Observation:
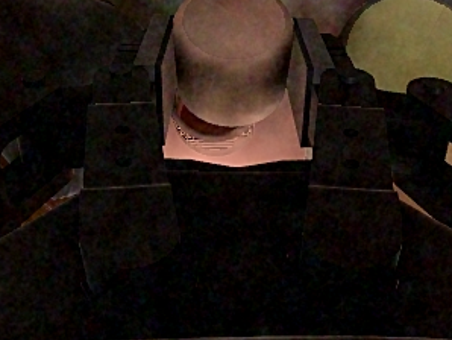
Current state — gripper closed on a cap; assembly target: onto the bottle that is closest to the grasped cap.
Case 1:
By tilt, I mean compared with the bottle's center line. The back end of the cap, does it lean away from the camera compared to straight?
Yes

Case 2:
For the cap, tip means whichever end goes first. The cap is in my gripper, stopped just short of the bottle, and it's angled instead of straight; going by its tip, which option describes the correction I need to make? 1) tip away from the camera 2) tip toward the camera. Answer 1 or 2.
1

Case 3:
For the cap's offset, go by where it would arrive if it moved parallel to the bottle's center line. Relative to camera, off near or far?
Far

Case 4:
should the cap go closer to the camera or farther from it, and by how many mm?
closer to the camera, 2.6 mm

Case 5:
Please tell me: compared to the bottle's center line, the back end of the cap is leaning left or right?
Right
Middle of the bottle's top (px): x=213, y=95
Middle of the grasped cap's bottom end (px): x=231, y=80
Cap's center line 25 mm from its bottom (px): x=233, y=26
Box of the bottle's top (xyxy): [167, 52, 260, 140]
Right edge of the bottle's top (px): x=261, y=93
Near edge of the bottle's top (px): x=215, y=141
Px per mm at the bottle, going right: 3.2
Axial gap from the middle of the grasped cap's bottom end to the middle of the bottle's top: 6.4 mm
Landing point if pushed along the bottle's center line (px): x=231, y=87
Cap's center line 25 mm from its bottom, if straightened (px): x=231, y=48
